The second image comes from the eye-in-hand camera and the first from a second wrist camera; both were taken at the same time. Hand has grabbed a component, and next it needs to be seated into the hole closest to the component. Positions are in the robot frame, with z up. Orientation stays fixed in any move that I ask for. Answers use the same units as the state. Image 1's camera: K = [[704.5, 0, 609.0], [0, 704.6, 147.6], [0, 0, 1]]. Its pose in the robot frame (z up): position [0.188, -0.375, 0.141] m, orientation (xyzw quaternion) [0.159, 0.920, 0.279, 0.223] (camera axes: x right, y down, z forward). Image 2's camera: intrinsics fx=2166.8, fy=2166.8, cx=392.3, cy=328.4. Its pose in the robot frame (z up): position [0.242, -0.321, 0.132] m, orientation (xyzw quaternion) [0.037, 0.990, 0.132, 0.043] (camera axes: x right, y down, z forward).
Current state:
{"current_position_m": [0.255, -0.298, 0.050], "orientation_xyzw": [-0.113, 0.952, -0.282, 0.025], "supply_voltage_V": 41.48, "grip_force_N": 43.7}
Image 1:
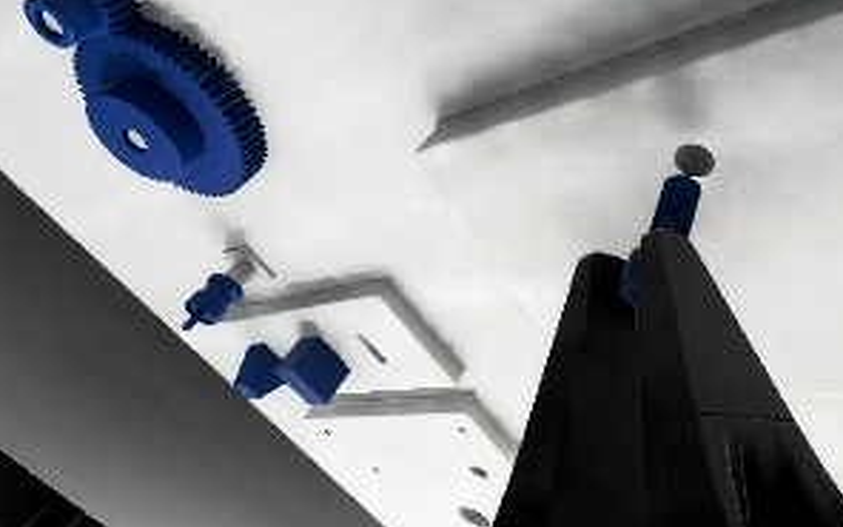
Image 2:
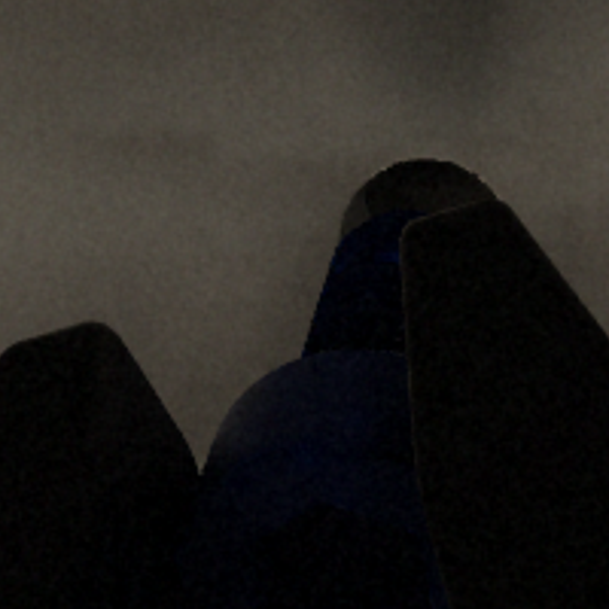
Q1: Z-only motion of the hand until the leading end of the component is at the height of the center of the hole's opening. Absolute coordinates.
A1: [0.255, -0.298, 0.041]
